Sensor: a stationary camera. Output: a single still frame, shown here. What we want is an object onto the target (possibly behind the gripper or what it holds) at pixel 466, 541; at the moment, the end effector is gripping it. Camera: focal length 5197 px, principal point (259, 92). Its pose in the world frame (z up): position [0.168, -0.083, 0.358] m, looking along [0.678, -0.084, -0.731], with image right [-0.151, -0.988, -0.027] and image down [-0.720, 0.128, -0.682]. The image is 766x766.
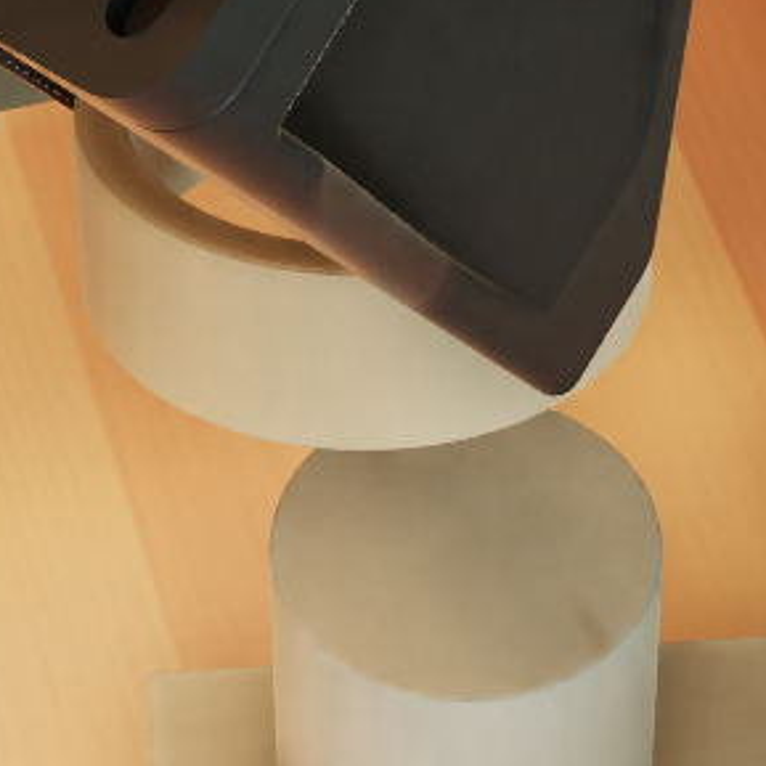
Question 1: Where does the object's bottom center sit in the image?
(366, 275)
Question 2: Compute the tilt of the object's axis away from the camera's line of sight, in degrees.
53°
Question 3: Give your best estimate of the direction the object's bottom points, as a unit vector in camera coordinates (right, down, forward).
[0.02, 0.82, 0.57]
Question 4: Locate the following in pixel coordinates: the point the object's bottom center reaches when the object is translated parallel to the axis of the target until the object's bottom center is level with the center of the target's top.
(369, 474)
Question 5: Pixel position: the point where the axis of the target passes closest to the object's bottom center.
(466, 343)
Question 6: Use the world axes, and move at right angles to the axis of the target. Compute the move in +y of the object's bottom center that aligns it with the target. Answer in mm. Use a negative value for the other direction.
-6
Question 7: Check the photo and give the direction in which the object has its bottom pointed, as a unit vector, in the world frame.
[-0.21, 0.04, -0.98]
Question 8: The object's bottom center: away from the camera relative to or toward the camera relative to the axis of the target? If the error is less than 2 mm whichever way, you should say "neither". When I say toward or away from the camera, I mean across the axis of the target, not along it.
away
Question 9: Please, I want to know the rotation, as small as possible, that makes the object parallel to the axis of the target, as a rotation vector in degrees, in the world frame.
[-2, -12, 0]
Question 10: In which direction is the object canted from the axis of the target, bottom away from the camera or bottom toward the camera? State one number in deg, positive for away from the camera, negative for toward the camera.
-12
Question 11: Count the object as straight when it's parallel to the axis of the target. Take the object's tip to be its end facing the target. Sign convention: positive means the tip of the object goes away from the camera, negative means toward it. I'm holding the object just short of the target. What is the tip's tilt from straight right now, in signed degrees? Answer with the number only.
-12
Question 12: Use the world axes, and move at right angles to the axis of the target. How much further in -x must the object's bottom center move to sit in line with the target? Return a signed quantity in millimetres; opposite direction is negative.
7
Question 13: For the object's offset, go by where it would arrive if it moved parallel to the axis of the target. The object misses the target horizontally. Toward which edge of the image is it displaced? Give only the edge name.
left
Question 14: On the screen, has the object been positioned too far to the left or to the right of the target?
It has been positioned too far to the left.
